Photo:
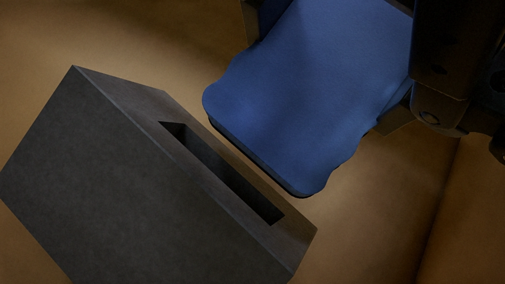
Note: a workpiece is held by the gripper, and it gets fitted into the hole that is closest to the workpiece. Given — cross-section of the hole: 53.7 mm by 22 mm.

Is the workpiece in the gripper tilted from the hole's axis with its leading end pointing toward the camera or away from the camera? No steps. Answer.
Toward
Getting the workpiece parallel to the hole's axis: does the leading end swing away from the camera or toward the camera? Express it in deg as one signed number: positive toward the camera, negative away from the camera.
-17
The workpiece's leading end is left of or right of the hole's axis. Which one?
Right
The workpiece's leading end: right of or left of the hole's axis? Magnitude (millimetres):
Right, 4.7 mm
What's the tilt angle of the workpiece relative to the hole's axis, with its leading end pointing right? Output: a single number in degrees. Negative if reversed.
-3
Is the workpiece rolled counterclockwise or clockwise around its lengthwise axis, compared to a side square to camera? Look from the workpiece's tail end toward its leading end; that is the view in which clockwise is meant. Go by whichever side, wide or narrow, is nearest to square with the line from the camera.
Clockwise
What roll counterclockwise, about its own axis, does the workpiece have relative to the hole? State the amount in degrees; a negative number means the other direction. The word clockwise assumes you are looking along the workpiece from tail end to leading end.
5
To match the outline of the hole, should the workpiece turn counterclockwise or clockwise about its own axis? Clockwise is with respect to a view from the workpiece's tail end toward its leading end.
Clockwise
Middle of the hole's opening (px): (222, 169)
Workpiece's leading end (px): (250, 156)
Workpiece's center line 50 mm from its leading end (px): (339, 56)
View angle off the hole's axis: 74°
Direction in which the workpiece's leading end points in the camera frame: [-0.66, 0.74, -0.12]
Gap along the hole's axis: 9.7 mm
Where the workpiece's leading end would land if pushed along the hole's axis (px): (233, 177)
